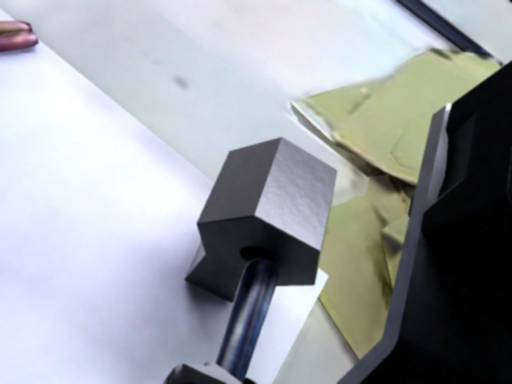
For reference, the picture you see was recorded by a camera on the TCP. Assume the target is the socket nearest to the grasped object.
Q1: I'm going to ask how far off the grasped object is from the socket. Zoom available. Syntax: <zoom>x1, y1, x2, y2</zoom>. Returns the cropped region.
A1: <zoom>160, 214, 330, 384</zoom>
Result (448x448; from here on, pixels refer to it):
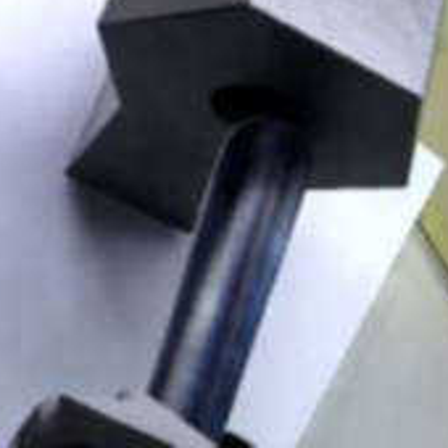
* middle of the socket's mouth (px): (256, 111)
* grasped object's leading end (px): (273, 136)
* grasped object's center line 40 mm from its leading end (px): (198, 365)
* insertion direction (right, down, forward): [0.28, -0.76, 0.59]
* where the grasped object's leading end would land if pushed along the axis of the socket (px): (275, 129)
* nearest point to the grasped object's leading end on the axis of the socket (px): (254, 118)
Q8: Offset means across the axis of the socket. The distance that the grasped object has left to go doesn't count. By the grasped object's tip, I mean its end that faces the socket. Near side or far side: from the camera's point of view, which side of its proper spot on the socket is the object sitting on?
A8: Far side
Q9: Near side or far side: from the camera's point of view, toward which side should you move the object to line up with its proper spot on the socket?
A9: Near side
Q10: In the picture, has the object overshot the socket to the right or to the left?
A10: It has overshot to the right.
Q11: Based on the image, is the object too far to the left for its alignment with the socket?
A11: No
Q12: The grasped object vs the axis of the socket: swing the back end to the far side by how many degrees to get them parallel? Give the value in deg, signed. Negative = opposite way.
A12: 0
